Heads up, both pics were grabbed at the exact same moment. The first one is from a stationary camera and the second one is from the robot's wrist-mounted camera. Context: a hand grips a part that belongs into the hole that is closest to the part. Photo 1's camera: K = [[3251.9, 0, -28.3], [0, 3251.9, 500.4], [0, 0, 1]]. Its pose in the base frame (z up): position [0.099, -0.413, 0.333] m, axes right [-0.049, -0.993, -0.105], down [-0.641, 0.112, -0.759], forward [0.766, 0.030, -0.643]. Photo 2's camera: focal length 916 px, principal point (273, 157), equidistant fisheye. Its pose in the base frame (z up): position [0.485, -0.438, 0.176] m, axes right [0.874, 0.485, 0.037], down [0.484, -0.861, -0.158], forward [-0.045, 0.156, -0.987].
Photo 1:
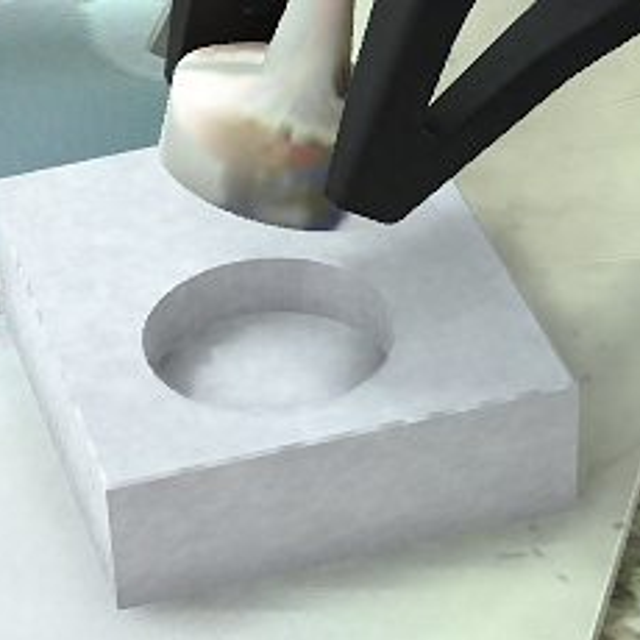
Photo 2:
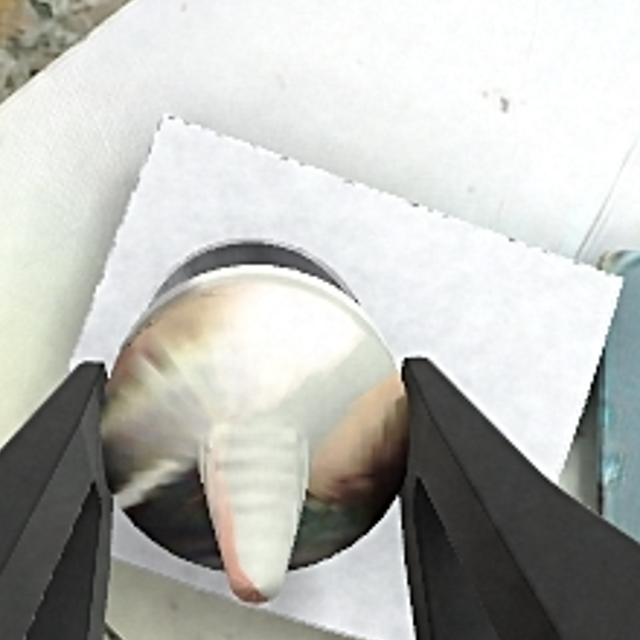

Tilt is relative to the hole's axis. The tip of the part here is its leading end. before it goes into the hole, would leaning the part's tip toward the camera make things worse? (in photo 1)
yes
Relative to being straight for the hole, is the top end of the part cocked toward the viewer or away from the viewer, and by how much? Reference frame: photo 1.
Away from the viewer, 10°
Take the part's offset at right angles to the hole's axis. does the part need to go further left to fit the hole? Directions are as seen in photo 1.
yes
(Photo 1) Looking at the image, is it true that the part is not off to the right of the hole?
No
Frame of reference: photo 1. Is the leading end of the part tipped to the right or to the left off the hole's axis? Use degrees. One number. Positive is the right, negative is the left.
-15
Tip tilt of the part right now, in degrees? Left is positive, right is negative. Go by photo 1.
+15°
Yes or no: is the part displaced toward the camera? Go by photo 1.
No
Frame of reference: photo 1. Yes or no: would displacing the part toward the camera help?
Yes
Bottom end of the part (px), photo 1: (281, 176)
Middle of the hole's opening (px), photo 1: (268, 332)
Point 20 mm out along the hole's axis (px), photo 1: (262, 225)
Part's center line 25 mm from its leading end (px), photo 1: (318, 20)
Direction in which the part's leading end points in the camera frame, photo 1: [-0.17, 0.84, 0.51]
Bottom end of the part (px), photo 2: (254, 401)
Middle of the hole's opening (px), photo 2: (251, 358)
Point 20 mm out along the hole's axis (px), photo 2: (253, 367)
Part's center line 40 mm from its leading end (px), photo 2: (256, 578)
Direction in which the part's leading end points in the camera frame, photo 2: [-0.02, -0.15, 0.99]
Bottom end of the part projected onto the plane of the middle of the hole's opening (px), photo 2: (251, 382)
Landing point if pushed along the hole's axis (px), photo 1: (289, 322)
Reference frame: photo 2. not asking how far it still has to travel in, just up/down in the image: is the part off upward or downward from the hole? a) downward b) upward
a
